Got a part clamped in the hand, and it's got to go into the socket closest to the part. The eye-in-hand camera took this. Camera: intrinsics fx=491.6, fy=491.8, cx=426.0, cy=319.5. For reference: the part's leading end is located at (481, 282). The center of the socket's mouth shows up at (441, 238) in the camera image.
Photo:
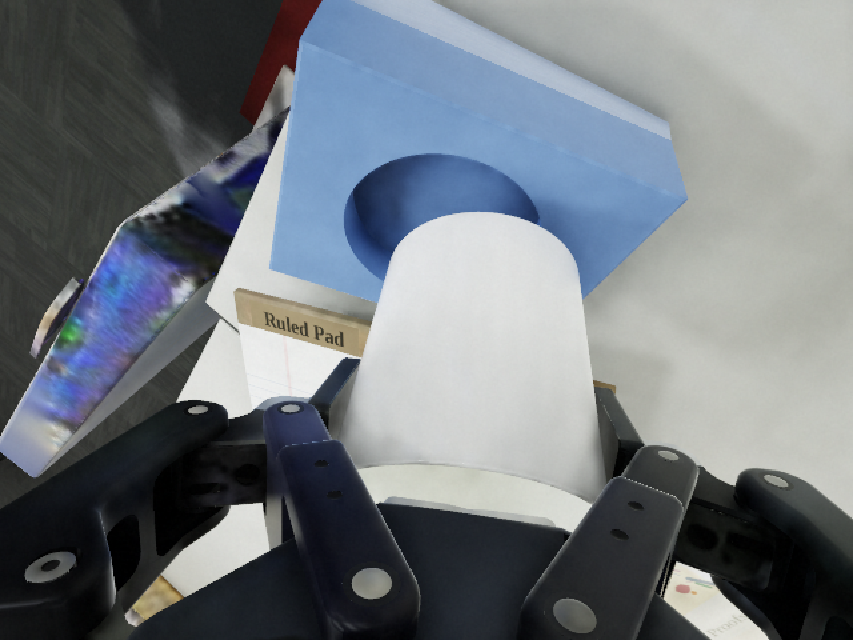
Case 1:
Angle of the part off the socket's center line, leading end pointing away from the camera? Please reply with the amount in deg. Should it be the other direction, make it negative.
0

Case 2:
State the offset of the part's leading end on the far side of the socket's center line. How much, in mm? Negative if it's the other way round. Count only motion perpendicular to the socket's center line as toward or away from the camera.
9

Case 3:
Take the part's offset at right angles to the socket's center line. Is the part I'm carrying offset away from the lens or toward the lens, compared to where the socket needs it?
It's offset away from the lens.

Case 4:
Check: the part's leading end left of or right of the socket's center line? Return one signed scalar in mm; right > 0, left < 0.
16

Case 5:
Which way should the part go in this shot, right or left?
It should go left.

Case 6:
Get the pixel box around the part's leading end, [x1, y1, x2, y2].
[389, 209, 578, 335]

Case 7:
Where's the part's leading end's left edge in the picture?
(389, 271)

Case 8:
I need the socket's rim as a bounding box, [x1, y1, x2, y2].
[343, 153, 542, 300]

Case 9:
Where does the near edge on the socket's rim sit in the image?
(445, 153)

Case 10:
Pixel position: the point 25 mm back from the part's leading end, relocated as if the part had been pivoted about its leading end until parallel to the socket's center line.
(477, 340)

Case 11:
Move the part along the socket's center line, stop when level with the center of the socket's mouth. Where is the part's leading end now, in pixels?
(483, 260)
